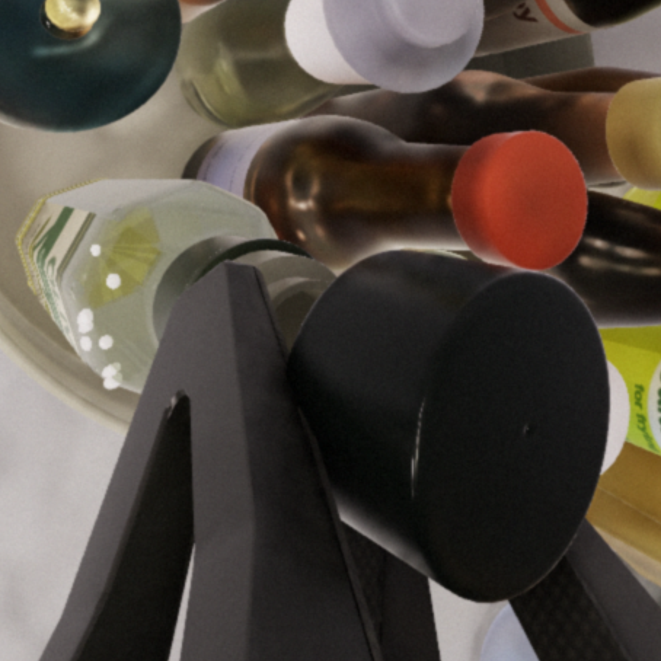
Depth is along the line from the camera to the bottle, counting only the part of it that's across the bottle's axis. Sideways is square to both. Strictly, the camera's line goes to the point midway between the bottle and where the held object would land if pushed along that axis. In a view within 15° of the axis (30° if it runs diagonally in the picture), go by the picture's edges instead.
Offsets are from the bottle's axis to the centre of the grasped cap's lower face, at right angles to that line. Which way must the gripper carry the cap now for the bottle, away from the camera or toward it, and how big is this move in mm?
Away from the camera, 1.8 mm.

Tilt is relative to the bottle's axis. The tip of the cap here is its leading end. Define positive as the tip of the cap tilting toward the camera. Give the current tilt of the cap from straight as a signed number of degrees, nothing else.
10

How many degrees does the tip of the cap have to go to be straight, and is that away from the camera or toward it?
10°, away from the camera

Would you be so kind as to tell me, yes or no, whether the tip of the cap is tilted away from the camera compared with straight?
No
